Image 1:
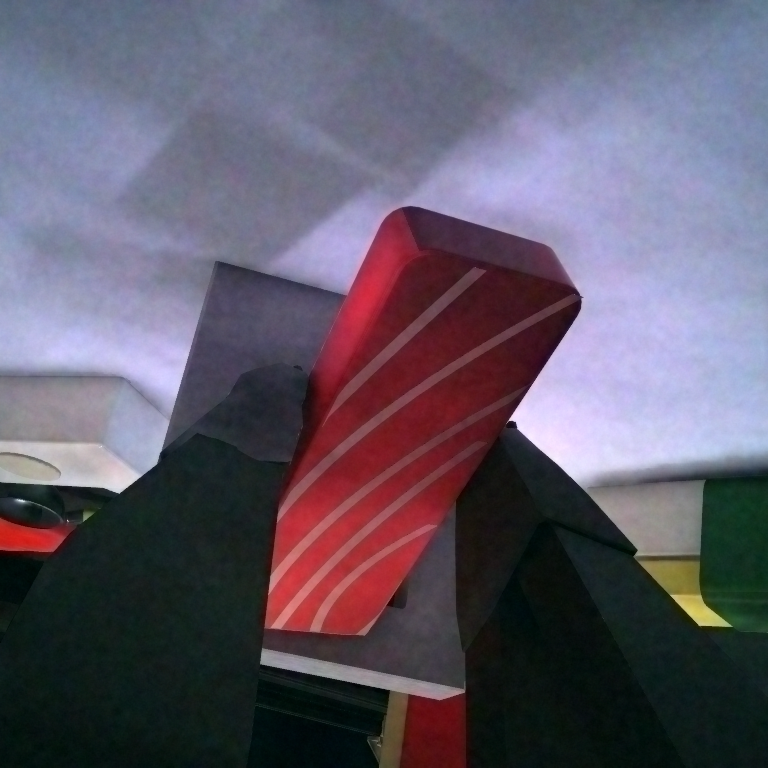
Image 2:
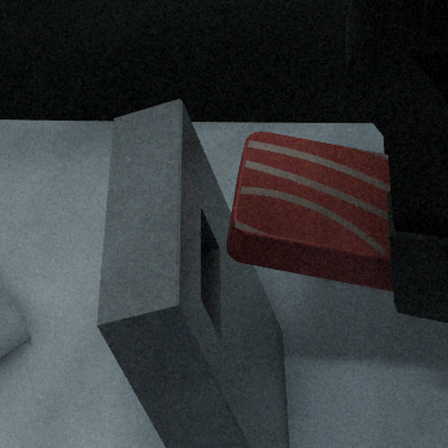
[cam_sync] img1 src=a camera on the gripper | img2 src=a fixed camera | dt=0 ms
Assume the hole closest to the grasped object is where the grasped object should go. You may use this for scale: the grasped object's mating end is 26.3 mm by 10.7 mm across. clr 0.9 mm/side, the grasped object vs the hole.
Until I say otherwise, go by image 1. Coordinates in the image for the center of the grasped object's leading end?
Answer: (291, 605)
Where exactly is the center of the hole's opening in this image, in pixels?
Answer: (338, 560)
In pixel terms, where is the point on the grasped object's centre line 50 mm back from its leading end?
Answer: (412, 392)
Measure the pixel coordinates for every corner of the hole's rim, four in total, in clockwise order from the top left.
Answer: (271, 512), (414, 544), (405, 609), (257, 577)
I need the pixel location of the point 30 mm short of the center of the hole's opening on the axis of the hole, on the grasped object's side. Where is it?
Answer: (376, 517)
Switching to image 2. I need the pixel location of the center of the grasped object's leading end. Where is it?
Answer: (235, 193)
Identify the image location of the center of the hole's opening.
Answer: (210, 272)
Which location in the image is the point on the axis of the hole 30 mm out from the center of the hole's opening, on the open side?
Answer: (354, 236)
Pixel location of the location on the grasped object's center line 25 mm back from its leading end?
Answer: (358, 216)
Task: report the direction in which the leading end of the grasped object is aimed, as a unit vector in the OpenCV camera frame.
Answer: [-0.98, -0.19, 0.04]
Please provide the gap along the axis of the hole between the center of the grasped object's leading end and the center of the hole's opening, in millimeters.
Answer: 9.3 mm
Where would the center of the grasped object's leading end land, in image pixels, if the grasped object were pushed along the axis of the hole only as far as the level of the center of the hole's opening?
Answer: (191, 205)
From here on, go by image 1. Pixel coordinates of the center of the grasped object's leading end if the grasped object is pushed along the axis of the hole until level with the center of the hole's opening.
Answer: (283, 615)
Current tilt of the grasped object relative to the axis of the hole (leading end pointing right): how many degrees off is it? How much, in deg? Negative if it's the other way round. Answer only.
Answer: -11
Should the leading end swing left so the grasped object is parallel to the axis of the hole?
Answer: no
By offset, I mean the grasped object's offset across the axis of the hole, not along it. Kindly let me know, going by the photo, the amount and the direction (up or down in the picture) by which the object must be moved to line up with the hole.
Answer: Up, 10.5 mm
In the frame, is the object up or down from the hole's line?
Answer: It's down from the line in the frame.
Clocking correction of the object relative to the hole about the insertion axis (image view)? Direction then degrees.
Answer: CW 12 deg
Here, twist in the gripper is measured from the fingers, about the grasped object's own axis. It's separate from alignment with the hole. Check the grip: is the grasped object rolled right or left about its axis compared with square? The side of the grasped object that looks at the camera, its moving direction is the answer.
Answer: right
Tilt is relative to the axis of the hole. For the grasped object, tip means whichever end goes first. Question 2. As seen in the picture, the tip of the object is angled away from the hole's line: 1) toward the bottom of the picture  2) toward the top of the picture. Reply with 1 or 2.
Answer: 1
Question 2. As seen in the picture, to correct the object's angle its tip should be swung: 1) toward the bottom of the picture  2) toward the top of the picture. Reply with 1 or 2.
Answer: 2
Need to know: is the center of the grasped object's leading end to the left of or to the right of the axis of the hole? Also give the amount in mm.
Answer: left, 9.8 mm
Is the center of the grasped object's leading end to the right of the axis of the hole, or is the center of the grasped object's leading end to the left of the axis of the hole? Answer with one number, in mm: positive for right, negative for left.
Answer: -9.8
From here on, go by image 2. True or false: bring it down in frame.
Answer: True
